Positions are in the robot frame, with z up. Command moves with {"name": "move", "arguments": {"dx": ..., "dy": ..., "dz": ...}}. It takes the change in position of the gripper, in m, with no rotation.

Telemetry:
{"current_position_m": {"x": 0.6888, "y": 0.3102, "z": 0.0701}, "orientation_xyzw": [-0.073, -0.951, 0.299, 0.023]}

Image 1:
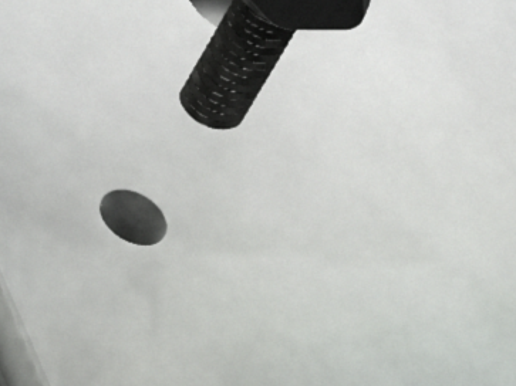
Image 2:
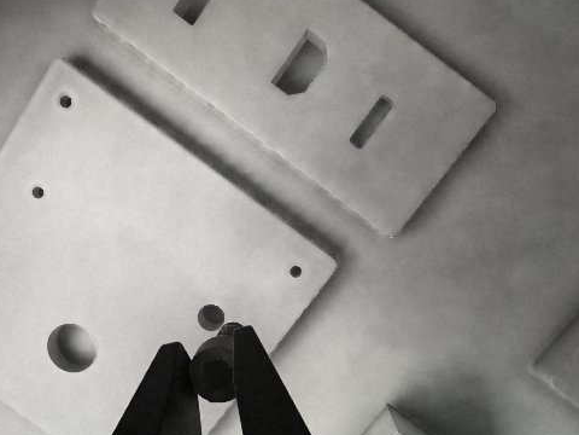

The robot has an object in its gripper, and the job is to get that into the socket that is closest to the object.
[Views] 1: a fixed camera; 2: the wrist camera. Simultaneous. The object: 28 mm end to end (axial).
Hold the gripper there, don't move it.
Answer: {"name": "move", "arguments": {"dx": 0.0000, "dy": 0.0000, "dz": 0.0000}}
